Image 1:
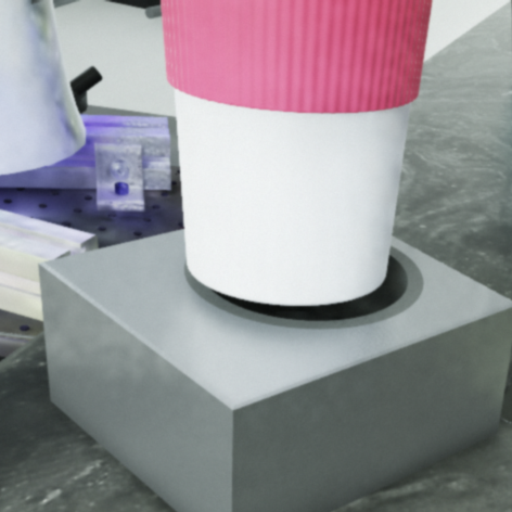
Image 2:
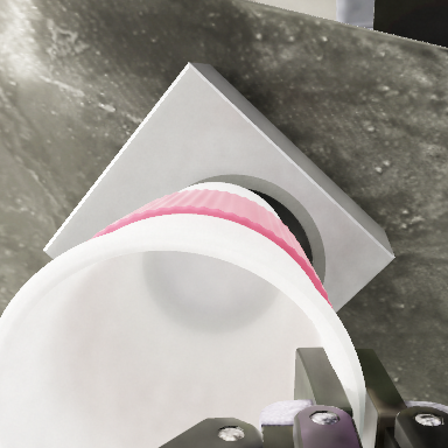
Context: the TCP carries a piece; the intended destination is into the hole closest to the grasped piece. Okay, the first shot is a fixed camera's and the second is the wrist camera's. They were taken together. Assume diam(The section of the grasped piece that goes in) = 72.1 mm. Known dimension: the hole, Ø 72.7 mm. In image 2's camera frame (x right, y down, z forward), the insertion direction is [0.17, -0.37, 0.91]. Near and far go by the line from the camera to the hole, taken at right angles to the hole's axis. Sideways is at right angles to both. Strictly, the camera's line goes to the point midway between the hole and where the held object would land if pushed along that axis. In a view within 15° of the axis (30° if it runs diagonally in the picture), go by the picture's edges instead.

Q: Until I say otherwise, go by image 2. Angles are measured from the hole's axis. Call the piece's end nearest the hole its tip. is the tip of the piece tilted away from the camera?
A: yes
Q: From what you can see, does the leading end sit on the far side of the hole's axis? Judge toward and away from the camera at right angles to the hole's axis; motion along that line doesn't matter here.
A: No
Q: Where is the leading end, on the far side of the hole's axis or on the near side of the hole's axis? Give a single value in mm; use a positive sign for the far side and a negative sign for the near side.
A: -1.0
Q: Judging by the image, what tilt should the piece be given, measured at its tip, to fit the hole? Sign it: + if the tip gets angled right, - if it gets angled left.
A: 4°
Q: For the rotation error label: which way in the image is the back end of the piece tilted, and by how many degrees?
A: Right, 4°
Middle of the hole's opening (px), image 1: (306, 271)
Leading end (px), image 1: (287, 269)
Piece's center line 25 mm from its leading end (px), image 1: (290, 199)
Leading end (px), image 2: (215, 257)
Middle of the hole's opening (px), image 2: (233, 266)
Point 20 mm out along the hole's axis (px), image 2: (227, 278)
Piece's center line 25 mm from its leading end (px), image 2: (211, 271)
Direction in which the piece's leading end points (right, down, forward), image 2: [0.09, -0.35, 0.93]
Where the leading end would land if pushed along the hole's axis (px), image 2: (216, 255)
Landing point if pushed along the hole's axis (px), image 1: (287, 279)
